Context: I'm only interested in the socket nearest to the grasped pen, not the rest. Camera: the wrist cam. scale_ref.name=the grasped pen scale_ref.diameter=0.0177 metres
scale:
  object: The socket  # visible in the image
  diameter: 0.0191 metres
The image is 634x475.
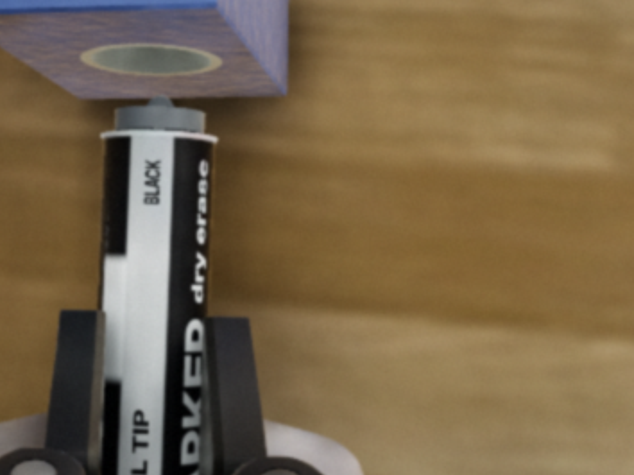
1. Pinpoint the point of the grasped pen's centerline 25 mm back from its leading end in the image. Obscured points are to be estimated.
(154, 260)
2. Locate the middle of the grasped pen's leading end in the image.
(160, 95)
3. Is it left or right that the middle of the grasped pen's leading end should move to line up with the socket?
Left
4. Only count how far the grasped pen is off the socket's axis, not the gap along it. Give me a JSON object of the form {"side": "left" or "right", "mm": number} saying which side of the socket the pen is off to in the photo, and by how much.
{"side": "right", "mm": 1.6}
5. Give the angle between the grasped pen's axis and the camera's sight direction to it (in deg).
82°
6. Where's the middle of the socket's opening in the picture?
(151, 60)
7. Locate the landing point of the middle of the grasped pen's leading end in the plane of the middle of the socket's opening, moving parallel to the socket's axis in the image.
(162, 51)
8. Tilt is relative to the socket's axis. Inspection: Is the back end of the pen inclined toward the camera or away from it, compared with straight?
The back end is inclined 4° away from the camera.
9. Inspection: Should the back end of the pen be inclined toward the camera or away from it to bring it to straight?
The back end should be inclined 4° toward the camera.
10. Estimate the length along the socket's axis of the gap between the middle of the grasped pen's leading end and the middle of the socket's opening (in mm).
6.8 mm
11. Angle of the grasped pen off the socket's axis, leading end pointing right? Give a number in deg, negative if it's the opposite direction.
0
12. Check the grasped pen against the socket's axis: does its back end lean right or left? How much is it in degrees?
0°
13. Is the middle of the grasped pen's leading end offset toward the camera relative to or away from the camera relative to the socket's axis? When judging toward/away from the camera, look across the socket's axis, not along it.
Toward
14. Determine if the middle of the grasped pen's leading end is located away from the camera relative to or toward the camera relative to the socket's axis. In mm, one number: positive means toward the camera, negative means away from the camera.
+6.3
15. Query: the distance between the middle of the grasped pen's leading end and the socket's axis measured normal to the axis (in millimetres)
6.5 mm
